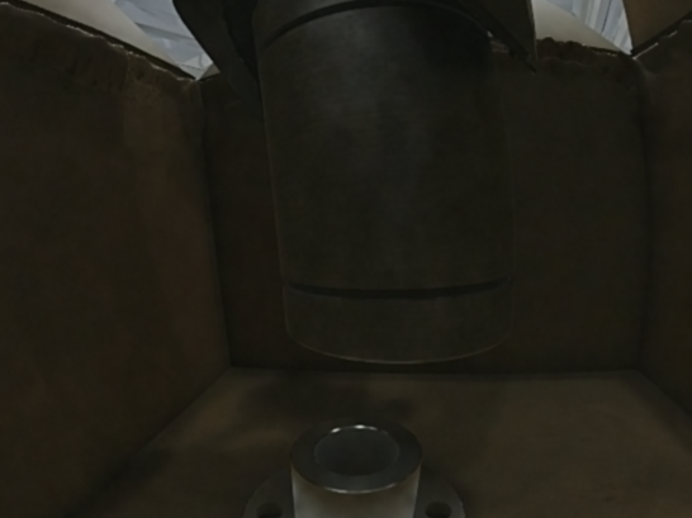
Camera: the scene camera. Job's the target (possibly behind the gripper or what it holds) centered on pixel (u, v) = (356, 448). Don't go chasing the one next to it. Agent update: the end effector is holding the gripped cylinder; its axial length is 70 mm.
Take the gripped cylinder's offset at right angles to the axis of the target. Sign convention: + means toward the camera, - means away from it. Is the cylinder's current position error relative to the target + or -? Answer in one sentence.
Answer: The error is -.
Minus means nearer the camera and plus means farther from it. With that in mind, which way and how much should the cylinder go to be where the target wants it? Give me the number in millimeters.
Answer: -15 mm
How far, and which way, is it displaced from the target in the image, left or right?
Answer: 9 mm right
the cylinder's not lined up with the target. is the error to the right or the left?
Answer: to the right
